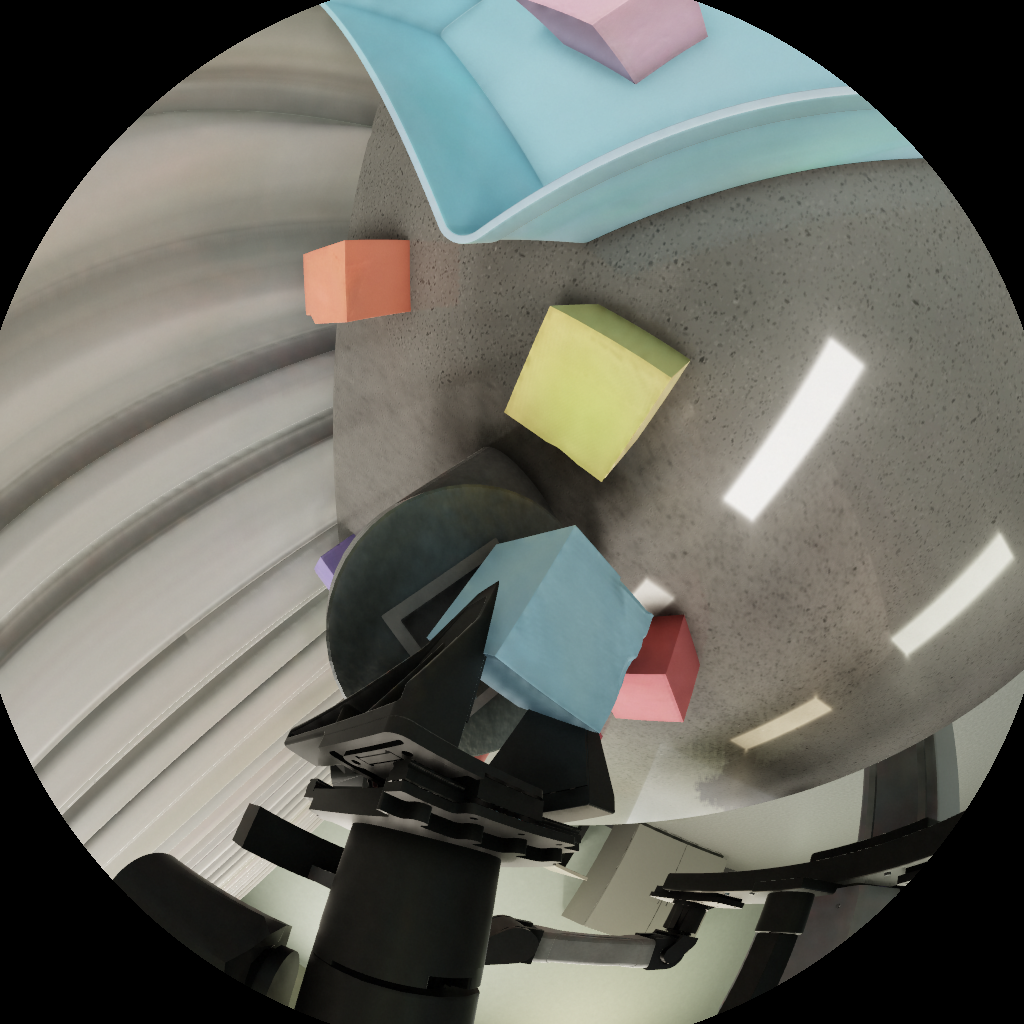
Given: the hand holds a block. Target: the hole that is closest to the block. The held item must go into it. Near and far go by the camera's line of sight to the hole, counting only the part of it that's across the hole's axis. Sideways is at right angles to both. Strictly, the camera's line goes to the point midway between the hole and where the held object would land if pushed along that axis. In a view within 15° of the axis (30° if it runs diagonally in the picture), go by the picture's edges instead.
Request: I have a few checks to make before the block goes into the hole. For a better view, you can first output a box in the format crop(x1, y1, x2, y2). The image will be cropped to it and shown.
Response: crop(300, 410, 630, 740)
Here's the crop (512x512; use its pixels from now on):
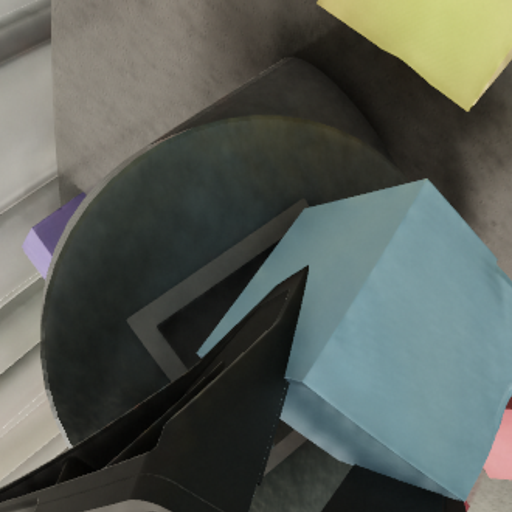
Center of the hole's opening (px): (277, 346)
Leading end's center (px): (319, 337)
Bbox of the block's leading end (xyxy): [195, 207, 417, 459]
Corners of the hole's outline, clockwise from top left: (155, 326), (298, 224), (379, 359), (258, 459)
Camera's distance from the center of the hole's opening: 20.9 cm
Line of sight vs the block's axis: 33°
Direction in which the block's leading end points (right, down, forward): [-0.56, 0.20, 0.80]
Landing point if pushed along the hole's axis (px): (297, 325)
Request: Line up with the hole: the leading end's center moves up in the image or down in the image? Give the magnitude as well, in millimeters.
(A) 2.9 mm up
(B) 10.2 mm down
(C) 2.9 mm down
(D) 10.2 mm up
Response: B
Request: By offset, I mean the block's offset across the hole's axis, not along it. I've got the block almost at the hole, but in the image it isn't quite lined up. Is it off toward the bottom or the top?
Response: top
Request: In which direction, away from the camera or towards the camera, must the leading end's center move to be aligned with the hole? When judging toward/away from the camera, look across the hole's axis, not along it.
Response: Towards
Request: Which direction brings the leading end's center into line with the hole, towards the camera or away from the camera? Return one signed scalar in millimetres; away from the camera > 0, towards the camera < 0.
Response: -2.4
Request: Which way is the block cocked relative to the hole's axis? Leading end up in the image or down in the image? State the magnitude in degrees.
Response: Down, 12°
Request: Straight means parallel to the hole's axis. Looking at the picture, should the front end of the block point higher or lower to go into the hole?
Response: higher
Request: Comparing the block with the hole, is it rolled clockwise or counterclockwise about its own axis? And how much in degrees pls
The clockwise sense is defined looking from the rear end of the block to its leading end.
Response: Counterclockwise, 14°
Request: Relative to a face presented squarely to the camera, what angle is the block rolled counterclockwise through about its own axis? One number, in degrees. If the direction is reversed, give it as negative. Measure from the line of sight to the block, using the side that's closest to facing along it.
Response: -31
